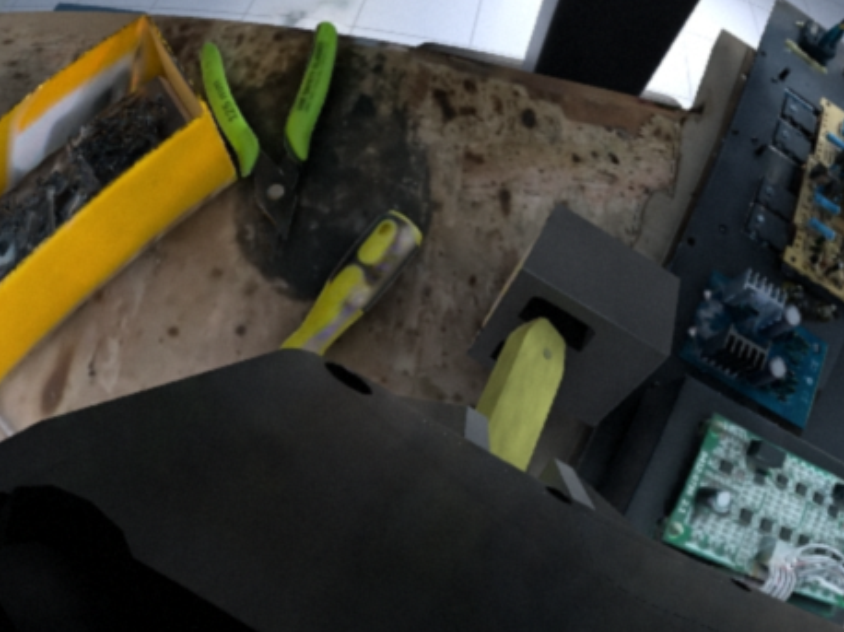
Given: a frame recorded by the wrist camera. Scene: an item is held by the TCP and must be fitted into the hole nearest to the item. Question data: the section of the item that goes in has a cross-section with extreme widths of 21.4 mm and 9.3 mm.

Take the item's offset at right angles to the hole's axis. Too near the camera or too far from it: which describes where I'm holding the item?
Too far from it.

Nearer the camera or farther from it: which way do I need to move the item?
Nearer the camera.

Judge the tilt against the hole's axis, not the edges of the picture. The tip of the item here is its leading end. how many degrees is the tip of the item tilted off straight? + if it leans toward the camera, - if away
+3°

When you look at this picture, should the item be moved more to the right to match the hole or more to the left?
right

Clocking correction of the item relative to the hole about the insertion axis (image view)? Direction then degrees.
CCW 25 deg

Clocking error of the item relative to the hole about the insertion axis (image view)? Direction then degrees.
CW 25 deg
